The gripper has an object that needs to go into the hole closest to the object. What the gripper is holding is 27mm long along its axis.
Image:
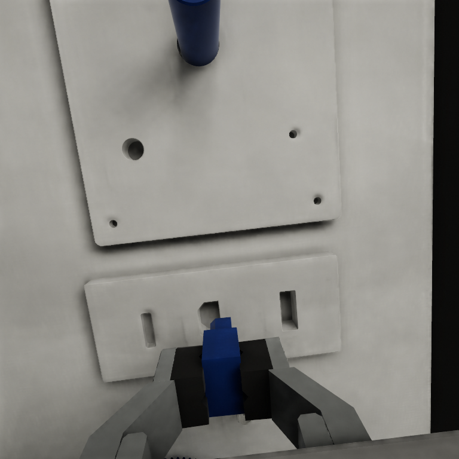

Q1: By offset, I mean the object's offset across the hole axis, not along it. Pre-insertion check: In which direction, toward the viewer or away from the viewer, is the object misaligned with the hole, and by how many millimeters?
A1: Toward the viewer, 3 mm
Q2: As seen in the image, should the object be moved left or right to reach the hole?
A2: Left
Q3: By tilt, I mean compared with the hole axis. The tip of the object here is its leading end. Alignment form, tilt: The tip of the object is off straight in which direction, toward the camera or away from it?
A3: The tip is off straight by 4° toward the camera.
